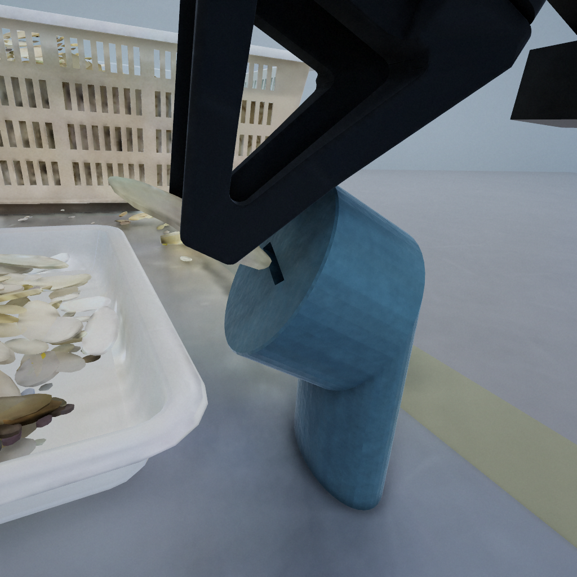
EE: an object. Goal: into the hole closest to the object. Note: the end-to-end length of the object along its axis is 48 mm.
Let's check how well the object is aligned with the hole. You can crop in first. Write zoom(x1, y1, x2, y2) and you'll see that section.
zoom(50, 110, 310, 370)
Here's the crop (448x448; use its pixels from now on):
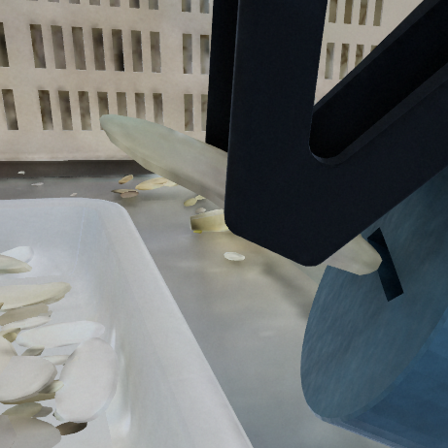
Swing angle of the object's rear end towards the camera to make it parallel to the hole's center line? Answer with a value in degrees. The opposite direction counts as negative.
-5
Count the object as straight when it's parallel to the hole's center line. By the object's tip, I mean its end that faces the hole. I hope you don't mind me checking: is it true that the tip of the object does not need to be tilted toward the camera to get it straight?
No
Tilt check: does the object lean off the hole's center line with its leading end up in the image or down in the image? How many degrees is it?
up, 1°
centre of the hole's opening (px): (383, 262)
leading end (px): (377, 259)
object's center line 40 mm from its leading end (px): (155, 148)
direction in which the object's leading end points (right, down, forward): [0.78, 0.37, 0.51]
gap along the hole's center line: 1 mm
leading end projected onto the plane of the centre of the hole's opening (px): (383, 262)
